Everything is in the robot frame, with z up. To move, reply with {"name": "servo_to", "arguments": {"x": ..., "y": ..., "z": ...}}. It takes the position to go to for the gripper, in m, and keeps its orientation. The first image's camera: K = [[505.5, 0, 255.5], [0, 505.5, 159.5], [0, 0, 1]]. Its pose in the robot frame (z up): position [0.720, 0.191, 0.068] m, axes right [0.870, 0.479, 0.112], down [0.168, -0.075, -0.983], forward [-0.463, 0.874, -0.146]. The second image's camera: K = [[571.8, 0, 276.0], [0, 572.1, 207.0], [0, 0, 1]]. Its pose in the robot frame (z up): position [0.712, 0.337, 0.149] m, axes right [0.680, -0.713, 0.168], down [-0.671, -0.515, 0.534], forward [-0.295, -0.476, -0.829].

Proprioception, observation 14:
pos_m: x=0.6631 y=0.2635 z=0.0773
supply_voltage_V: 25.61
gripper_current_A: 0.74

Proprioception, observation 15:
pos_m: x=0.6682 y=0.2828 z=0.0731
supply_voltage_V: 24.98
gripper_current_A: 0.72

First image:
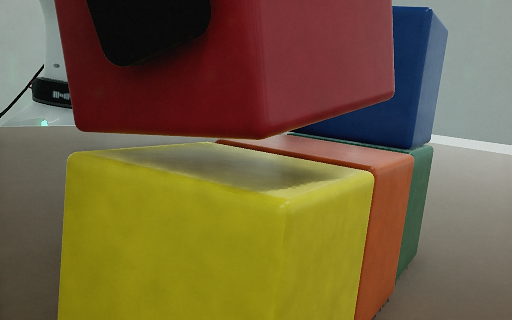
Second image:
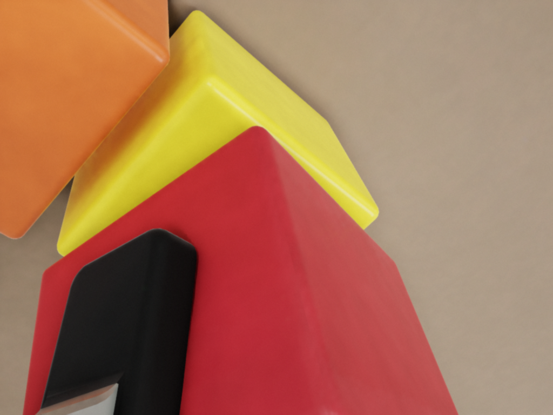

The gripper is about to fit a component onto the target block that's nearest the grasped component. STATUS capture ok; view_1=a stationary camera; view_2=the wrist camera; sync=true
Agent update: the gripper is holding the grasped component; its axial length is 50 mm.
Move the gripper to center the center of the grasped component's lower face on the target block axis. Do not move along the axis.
{"name": "servo_to", "arguments": {"x": 0.6680, "y": 0.2830, "z": 0.0731}}
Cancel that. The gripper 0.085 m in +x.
{"name": "servo_to", "arguments": {"x": 0.7532, "y": 0.2828, "z": 0.0731}}
